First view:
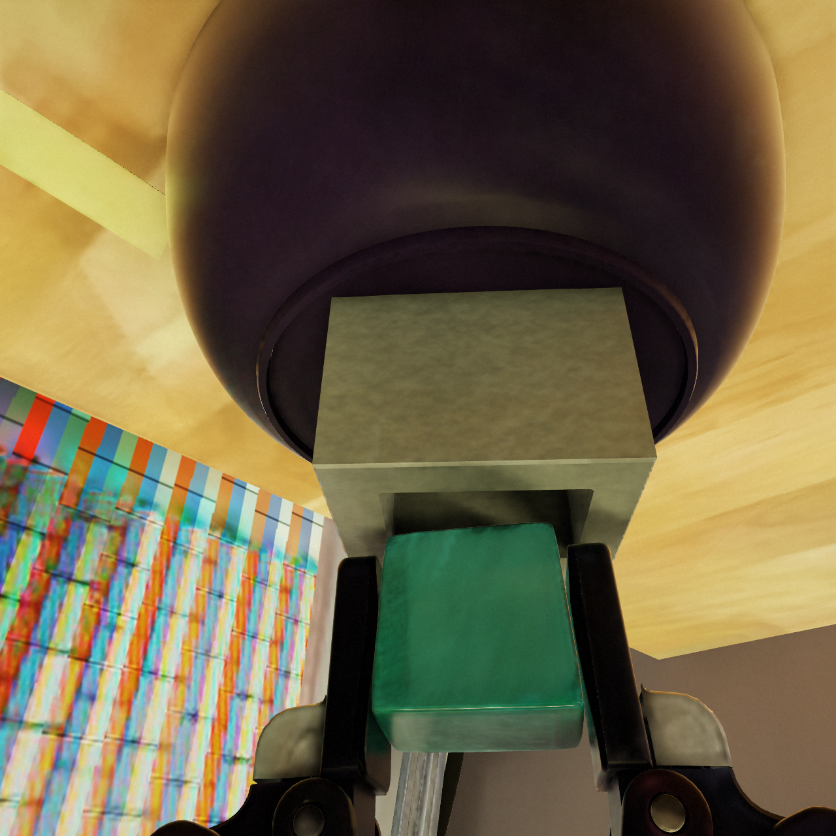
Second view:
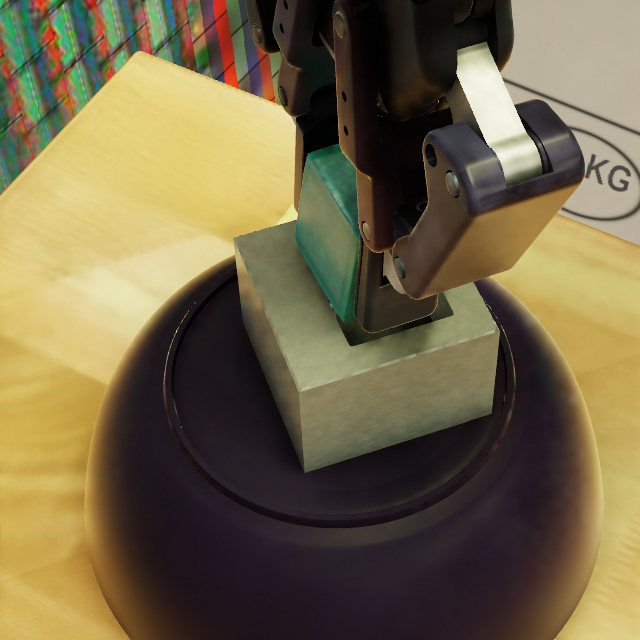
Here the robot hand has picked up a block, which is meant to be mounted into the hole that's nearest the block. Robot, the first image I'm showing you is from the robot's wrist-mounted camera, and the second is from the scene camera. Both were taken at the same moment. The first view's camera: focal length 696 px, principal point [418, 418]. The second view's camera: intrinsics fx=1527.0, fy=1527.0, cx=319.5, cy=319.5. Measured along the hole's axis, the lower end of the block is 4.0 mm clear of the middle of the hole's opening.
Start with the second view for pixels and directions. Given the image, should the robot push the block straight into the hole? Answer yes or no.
No. Swing the block's back end 6 degrees left and 2 degrees closer to the camera, pivoting on its leading end. Turn it 6 degrees clockwise, as seen from its back end. Shift the block 5.4 mm right. Then guide it straight in.
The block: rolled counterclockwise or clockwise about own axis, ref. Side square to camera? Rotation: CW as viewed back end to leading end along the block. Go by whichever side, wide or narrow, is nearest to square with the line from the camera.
Counterclockwise
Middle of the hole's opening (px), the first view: [484, 528]
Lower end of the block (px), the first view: [475, 557]
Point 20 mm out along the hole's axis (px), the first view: [488, 628]
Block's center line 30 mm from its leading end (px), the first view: [480, 711]
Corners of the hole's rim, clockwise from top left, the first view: [376, 492], [595, 488], [574, 558], [392, 560]
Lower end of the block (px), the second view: [357, 270]
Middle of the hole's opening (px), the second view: [377, 279]
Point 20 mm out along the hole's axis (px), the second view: [377, 231]
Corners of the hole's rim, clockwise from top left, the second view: [302, 244], [403, 215], [455, 315], [349, 347]
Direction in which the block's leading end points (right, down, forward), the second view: [-0.08, 0.65, 0.76]
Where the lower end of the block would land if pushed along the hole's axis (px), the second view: [357, 279]
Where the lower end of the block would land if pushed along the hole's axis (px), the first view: [474, 539]
